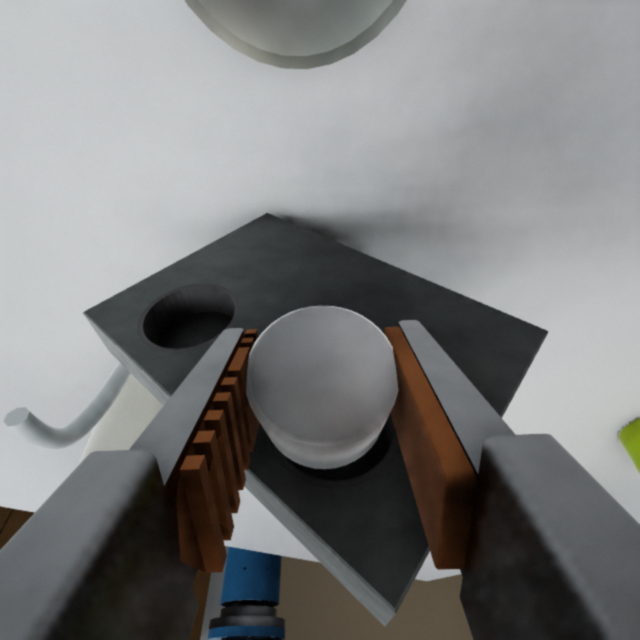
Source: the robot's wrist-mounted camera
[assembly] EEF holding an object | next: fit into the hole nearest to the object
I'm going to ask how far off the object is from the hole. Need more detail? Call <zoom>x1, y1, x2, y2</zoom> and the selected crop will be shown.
<zoom>230, 300, 480, 550</zoom>
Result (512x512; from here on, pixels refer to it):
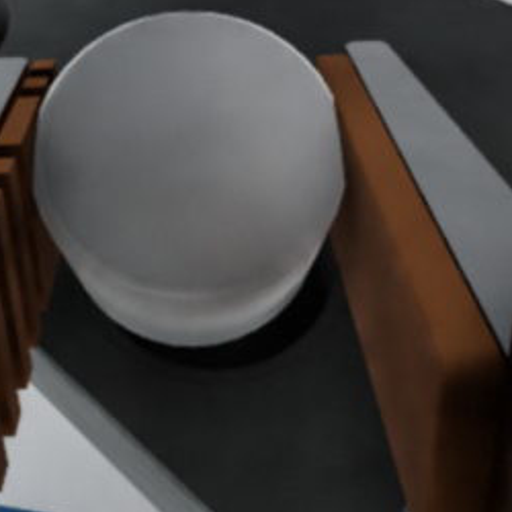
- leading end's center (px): [191, 210]
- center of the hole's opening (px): [212, 245]
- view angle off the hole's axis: 30 deg
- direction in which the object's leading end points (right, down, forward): [0.03, 0.52, 0.86]
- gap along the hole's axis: 8.1 mm
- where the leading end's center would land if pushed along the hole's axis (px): [193, 250]
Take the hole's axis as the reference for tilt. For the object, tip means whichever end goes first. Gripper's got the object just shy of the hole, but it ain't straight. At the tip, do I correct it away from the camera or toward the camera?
Toward
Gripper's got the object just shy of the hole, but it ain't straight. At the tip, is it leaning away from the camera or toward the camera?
Away
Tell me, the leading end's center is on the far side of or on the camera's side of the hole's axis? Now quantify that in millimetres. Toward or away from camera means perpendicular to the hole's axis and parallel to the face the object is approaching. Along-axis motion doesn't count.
0.6 mm to the camera's side
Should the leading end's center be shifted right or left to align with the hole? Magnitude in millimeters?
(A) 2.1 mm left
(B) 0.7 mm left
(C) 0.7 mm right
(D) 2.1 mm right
D
